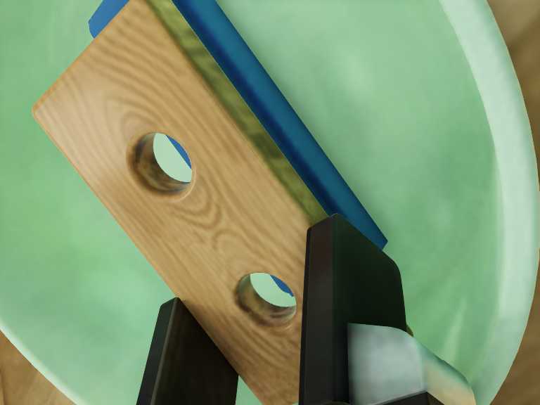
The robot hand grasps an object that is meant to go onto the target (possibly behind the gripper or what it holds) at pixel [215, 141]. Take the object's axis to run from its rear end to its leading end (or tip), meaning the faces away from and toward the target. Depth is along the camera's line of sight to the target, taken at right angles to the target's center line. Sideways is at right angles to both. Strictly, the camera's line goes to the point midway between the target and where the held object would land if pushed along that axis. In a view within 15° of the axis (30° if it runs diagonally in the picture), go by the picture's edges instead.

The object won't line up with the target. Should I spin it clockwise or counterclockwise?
Spin it 2° counterclockwise.

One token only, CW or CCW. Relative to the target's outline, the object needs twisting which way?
CCW

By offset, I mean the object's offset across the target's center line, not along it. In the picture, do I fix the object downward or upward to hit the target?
Fix it upward in the picture.

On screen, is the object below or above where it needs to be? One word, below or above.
below

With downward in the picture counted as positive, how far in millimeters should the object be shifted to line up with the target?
-16.0 mm

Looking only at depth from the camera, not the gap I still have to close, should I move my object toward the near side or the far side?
Toward the far side.

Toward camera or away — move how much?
7.3 mm away from the camera.

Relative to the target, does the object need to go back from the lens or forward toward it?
Back from the lens, 7.3 mm.

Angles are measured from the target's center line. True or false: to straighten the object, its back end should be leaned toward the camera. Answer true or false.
false

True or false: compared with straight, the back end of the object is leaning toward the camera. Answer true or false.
true

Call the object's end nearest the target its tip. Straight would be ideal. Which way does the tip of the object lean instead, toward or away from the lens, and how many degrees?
Away from the lens, 8°
